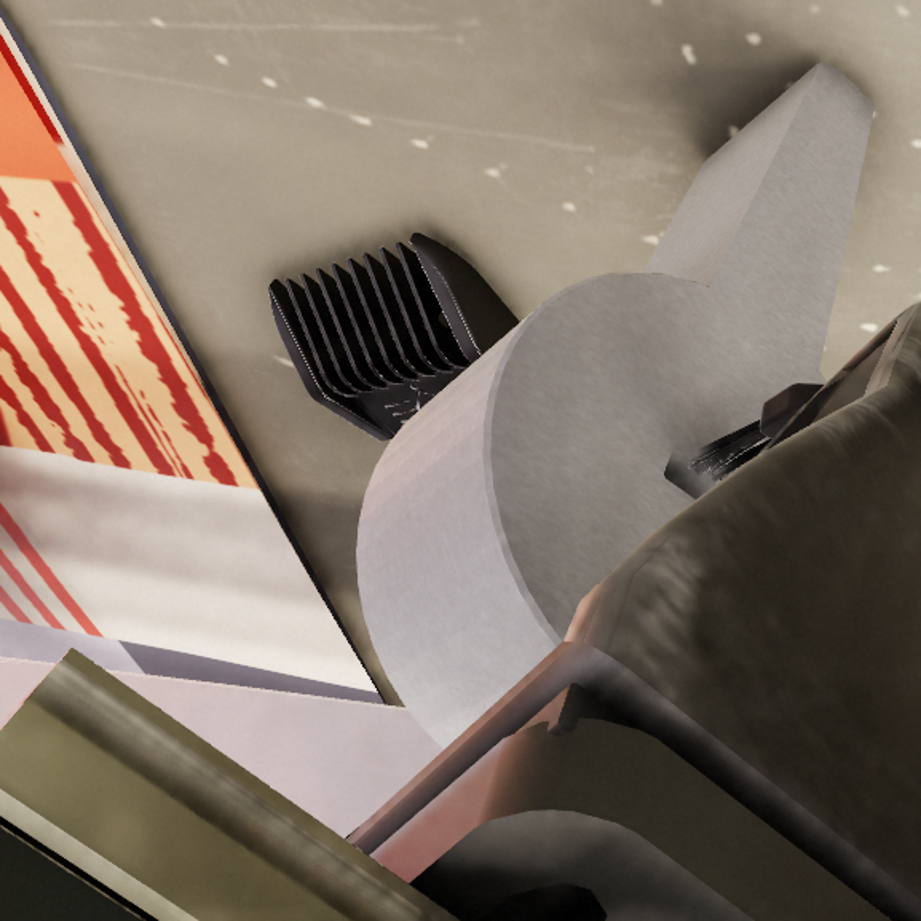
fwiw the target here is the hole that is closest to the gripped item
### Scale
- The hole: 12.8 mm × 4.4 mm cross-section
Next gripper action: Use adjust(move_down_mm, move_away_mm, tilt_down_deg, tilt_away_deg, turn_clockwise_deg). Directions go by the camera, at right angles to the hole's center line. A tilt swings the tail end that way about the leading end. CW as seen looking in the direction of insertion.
adjust(-0.2, -0.2, 0, 0, 10)
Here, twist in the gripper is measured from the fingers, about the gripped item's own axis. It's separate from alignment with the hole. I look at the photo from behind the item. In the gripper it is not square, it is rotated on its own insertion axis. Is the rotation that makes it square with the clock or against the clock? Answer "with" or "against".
with
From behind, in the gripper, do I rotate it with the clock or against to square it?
with
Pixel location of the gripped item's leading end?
(728, 484)
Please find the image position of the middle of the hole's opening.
(711, 492)
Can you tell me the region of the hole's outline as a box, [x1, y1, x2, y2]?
[662, 447, 758, 537]
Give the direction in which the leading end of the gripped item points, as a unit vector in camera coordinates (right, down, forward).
[-0.61, 0.41, 0.67]
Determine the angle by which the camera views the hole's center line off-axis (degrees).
43
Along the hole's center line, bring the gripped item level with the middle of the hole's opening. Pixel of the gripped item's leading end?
(713, 493)
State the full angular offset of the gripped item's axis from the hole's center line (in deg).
0
